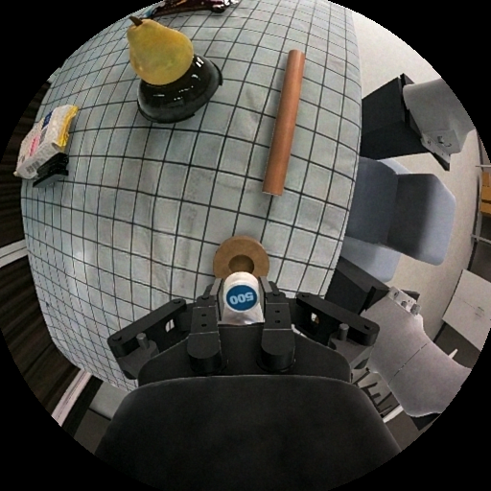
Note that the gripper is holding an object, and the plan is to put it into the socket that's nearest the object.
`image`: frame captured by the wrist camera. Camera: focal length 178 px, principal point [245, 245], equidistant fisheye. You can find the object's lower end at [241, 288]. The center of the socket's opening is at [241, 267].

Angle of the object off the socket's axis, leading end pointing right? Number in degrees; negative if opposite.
0
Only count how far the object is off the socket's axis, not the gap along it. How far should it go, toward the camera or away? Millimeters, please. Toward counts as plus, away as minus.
-8 mm
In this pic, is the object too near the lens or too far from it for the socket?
Too near
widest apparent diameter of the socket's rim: 26 px
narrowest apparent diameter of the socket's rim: 24 px
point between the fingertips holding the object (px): [241, 290]
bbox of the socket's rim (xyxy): [228, 254, 254, 278]
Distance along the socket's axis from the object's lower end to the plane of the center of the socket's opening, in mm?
Unclear at this size: probably 65 to 88 mm. A closer look would settle it.
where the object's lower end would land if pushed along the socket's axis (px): [239, 260]
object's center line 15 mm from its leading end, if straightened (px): [241, 296]
